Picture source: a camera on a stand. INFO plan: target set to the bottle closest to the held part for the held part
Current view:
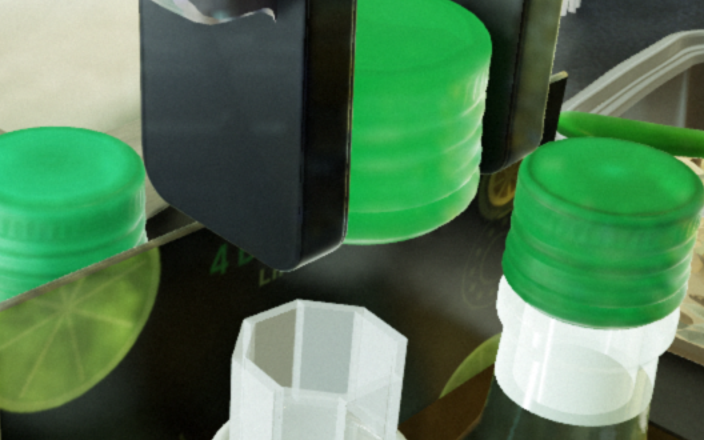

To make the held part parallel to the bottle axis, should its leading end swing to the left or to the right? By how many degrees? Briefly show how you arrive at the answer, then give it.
Leading end at [352, 187]
10 mm back along its center line: [357, 99]
If it were straight, that would be at [359, 98]
The difference has a component of 1.4 px to the left
At about 10.12 px/mm, that's 1.4 / 10.12 = 0.1 mm
Its back end leans asin(0.1 / 10) = 1° that way, so its leading end points to the right
Answer: Left, 1°

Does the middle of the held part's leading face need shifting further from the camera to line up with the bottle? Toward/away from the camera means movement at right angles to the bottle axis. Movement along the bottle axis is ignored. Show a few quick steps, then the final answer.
Leading end at [352, 187], bottle at [320, 348]
Gap along the axis ≈ 20.9 mm
Pushed straight on, it lands at [338, 353]
Its miss has a component of 4.0 px nearer to the camera
Scale that way ≈ 5.14 px/mm
Offset = 4.0 / 5.14 = 0.8 mm
Answer: Yes

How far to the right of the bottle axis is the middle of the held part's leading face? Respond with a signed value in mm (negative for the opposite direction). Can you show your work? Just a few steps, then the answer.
Leading end at [352, 187], bottle at [320, 348]
Gap along the axis ≈ 20.9 mm
Pushed straight on, it lands at [338, 353]
Its miss has a component of 18.1 px to the right
Scale that way ≈ 8.99 px/mm
Offset = 18.1 / 8.99 = 2.0 mm
Answer: +2.0
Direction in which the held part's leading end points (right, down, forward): [-0.02, 0.83, 0.56]
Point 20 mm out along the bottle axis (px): [332, 190]
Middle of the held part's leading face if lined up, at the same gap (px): [332, 182]
